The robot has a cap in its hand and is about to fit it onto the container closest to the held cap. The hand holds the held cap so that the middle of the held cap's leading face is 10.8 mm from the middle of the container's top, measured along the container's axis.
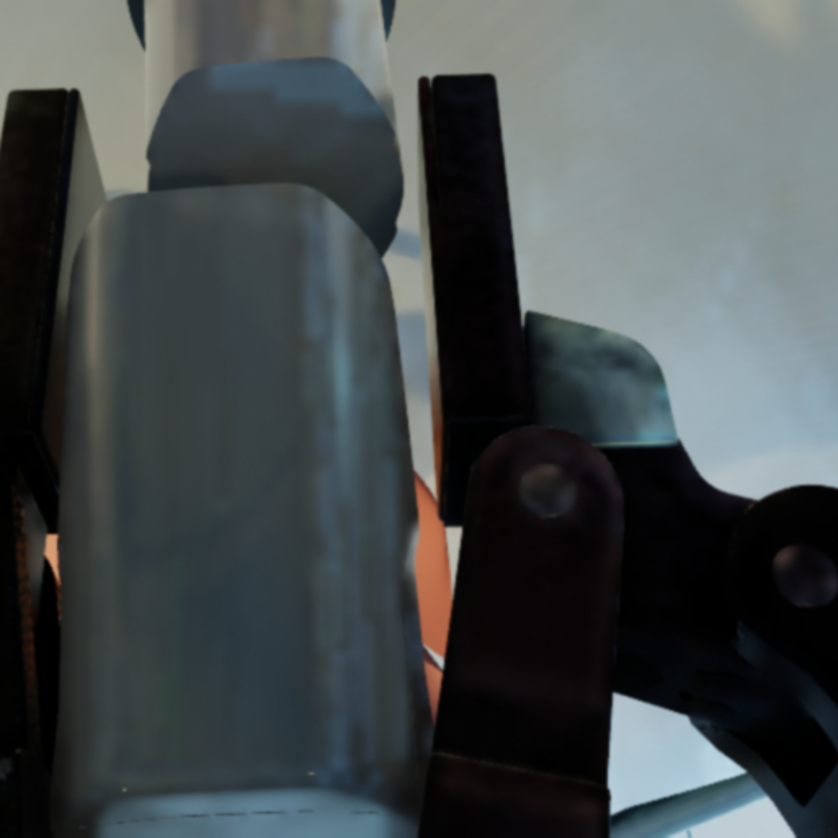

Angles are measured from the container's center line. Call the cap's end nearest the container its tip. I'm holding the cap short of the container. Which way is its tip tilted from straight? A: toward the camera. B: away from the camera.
A
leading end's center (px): [233, 305]
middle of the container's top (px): [274, 196]
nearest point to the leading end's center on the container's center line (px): [280, 294]
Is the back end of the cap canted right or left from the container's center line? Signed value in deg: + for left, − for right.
1
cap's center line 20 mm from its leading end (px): [239, 526]
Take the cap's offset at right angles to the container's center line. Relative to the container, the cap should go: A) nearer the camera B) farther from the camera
A
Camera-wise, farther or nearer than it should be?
Farther
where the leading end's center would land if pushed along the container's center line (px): [229, 207]
